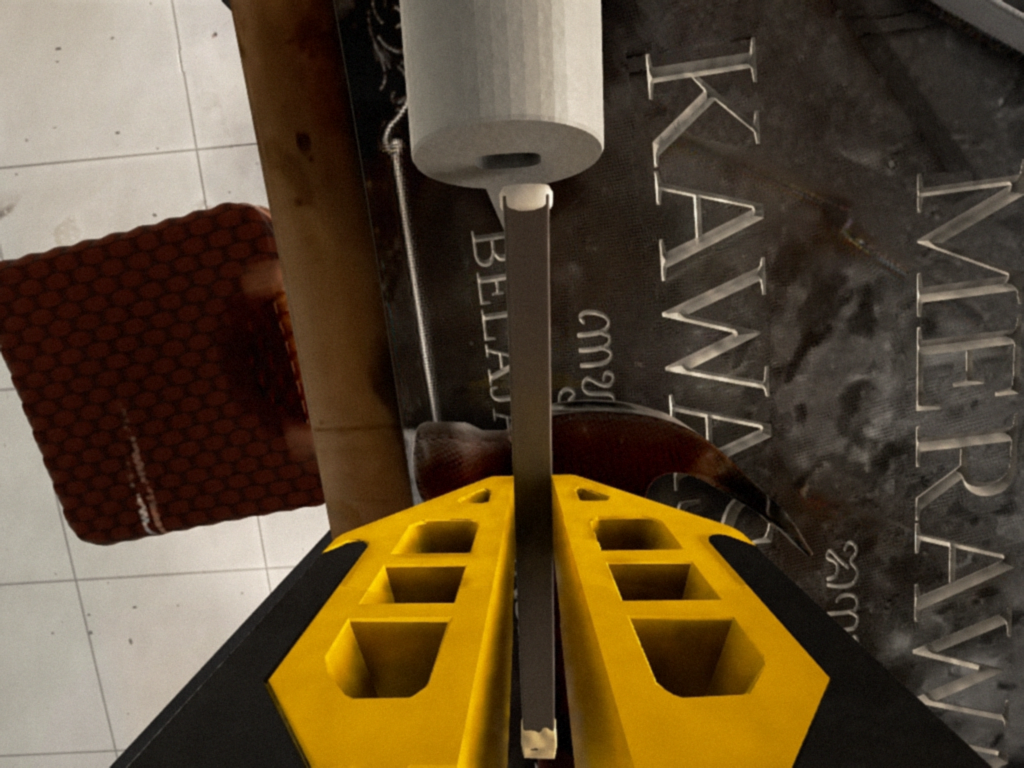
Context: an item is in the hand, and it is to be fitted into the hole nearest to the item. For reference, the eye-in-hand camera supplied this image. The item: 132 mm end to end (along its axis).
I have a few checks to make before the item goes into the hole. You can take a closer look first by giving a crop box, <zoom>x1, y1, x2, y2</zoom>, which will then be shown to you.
<zoom>360, 0, 690, 330</zoom>
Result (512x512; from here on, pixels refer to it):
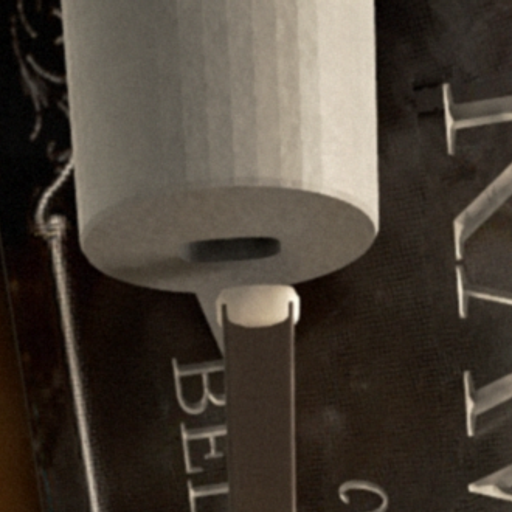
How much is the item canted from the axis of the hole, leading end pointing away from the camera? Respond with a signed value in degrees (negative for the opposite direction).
-6
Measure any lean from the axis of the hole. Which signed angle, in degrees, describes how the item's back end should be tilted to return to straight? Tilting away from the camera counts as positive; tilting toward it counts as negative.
-6°
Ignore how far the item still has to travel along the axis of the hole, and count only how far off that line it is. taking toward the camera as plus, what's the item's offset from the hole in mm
-1.6 mm
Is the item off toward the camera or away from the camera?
away from the camera
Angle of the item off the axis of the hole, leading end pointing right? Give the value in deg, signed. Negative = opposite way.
1
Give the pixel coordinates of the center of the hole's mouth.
(229, 250)
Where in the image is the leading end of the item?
(257, 287)
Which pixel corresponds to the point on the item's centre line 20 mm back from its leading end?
(261, 465)
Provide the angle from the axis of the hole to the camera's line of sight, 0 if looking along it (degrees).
72°
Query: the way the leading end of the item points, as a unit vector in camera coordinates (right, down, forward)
[-0.03, -0.97, -0.24]
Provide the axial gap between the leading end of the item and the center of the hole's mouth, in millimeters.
3.6 mm
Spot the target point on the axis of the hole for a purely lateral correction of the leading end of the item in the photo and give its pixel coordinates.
(231, 284)
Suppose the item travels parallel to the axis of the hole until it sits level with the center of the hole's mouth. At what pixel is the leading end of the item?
(255, 253)
